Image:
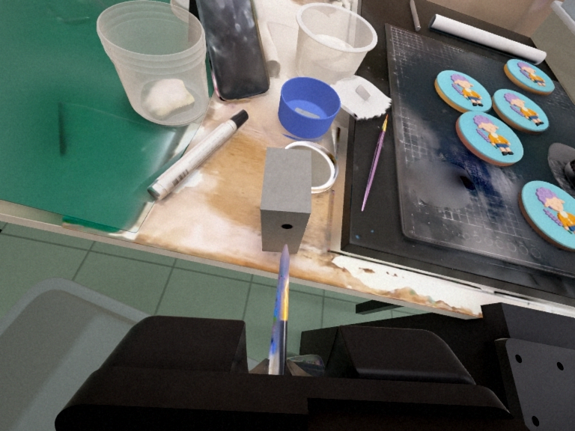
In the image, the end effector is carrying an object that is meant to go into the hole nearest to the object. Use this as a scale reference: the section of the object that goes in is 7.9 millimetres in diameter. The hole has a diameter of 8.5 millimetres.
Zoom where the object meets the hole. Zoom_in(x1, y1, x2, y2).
zoom_in(210, 180, 320, 290)
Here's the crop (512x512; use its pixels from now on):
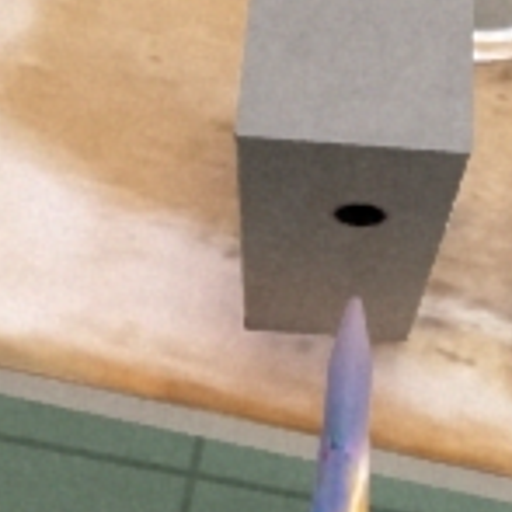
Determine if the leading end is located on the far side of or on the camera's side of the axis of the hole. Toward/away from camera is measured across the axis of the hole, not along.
camera's side
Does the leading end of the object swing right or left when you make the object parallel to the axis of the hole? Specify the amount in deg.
1.2° left
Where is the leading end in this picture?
(354,299)
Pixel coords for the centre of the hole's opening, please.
(359,215)
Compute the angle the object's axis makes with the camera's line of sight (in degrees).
69.2
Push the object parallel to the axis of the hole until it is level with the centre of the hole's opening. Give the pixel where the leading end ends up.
(359,203)
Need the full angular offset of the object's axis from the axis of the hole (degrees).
1.2
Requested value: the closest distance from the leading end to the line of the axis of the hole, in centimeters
0.46
